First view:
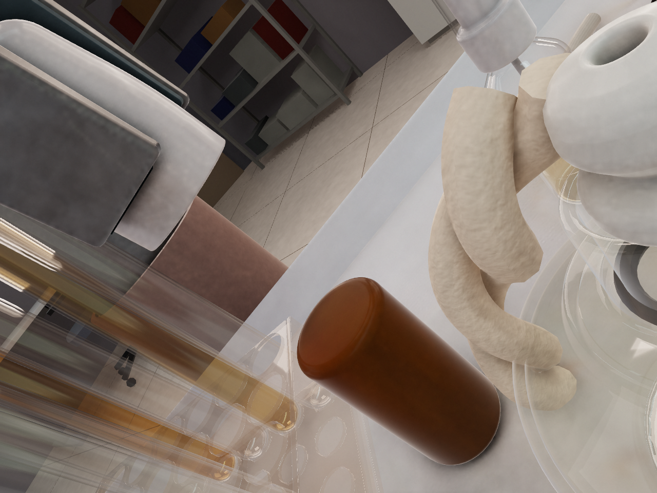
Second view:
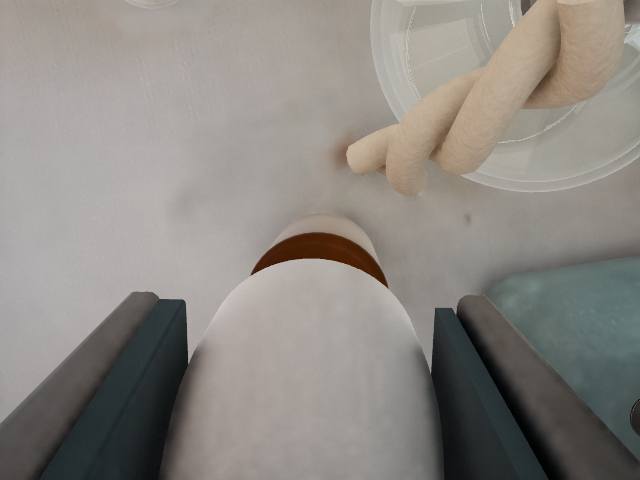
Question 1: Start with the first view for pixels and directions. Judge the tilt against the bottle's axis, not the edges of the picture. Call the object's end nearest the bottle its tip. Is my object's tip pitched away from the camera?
No.

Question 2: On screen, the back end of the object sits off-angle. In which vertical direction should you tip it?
Up

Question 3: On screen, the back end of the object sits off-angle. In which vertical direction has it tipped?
Down

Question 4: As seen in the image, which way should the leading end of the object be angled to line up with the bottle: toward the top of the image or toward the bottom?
bottom

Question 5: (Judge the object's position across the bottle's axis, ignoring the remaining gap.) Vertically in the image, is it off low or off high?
High

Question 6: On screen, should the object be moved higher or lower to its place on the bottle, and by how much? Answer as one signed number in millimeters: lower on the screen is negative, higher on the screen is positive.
-3.3 mm

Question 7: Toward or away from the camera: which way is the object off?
Toward the camera

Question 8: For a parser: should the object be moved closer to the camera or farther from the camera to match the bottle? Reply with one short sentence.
It should be moved farther from the camera.

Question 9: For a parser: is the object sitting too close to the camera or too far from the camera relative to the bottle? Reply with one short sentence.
It is too close to the camera.
